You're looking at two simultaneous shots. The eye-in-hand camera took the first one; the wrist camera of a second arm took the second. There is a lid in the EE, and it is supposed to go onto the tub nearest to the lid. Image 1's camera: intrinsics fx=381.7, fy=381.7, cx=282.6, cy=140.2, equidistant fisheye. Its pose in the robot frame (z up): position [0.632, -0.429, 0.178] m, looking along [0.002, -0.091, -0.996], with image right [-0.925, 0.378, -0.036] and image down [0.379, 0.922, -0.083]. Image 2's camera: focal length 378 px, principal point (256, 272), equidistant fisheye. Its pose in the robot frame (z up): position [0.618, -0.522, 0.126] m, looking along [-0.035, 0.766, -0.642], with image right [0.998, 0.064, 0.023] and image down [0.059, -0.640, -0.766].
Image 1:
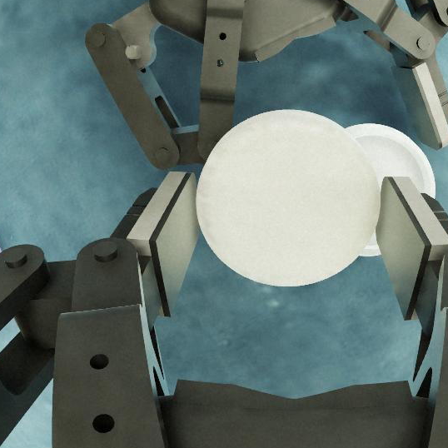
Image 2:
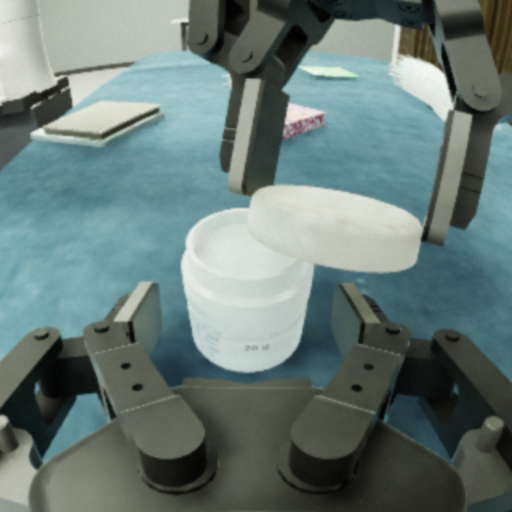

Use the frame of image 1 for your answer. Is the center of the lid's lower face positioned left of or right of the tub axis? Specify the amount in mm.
29.7 mm left

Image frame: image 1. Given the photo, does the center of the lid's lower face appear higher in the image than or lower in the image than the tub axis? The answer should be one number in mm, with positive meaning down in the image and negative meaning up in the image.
0.8

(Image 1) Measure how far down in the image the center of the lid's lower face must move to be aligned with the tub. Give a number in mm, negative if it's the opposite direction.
-0.8

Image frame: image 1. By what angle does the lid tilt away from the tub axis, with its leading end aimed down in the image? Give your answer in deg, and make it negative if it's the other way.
-19

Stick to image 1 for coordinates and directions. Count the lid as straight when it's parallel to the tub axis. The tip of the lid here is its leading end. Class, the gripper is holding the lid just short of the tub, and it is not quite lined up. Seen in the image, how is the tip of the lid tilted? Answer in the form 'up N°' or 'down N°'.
up 19°

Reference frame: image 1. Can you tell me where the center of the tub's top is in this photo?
(375, 191)

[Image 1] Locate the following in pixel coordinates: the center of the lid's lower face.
(288, 196)

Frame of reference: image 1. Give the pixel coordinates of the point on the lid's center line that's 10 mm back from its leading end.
(288, 209)

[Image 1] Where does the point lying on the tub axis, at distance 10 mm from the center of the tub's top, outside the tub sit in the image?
(382, 193)

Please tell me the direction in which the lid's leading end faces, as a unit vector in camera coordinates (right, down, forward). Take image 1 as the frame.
[-0.01, -0.24, 0.97]

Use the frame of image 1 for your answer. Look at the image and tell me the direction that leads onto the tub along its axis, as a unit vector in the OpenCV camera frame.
[0.04, 0.08, 1.00]

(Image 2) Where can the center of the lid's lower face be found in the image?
(332, 239)

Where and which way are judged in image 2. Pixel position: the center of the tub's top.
(247, 238)

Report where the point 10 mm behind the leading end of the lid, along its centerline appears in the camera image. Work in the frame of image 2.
(338, 209)

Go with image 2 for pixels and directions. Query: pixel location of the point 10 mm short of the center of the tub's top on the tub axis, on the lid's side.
(248, 214)

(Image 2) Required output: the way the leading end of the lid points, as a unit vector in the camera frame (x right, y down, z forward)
[-0.12, 0.92, 0.37]

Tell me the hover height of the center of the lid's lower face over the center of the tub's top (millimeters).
9.2

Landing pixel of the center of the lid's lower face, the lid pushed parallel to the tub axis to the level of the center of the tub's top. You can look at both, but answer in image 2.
(328, 261)

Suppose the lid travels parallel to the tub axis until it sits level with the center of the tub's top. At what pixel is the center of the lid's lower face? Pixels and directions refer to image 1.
(288, 194)
